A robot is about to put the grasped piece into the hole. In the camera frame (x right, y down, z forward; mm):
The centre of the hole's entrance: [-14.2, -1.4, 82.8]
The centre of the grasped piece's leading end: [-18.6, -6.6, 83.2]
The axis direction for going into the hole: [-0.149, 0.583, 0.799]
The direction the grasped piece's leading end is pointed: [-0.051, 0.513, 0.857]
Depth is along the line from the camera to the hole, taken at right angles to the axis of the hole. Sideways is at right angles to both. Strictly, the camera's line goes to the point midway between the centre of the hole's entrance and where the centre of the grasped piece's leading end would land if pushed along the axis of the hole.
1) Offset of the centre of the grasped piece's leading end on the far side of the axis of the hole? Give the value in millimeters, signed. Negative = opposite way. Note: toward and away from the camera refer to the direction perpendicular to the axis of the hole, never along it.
5

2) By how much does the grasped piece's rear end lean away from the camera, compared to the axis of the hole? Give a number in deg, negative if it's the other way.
-4.5

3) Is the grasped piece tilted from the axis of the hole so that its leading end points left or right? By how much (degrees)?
6.2° right

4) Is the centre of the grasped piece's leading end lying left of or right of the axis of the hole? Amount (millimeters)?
4 mm left
